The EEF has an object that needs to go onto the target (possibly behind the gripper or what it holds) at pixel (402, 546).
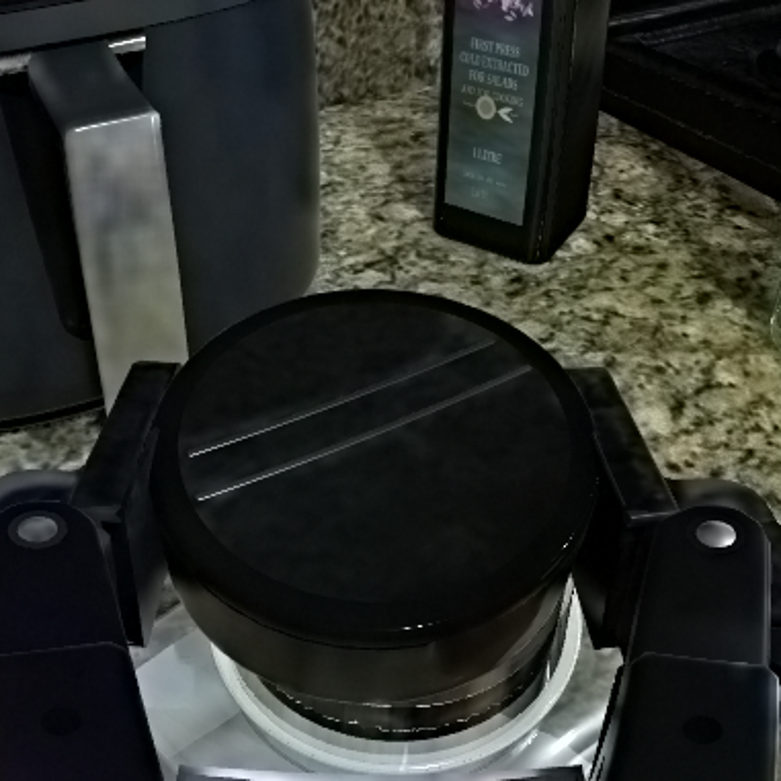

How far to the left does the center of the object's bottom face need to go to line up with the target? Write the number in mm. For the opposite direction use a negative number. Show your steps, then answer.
Leading end at [369, 522], target at [402, 546]
Gap along the axis ≈ 5.4 mm
Pushed straight on, it lands at [368, 547]
Its miss has a component of 34.1 px to the left
Scale that way ≈ 7.28 px/mm
Offset = 34.1 / 7.28 = 4.7 mm
=> -4.7
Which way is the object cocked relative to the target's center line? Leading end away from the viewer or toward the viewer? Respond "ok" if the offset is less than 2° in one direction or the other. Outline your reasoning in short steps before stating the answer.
If it were straight, the object would be seen about 41° from end-on
It's seen about 34° from end-on
Its rear end leans 41 - 34 = 7° toward the viewer, so its leading end points away from the viewer
=> away
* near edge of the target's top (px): [393, 694]
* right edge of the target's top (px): [578, 549]
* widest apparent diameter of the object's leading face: 407 px
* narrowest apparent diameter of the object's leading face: 328 px
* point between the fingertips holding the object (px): [369, 410]
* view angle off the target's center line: 40°
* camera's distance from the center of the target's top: 13.0 cm
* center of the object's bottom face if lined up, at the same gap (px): [405, 521]
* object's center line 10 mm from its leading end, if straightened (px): [372, 471]
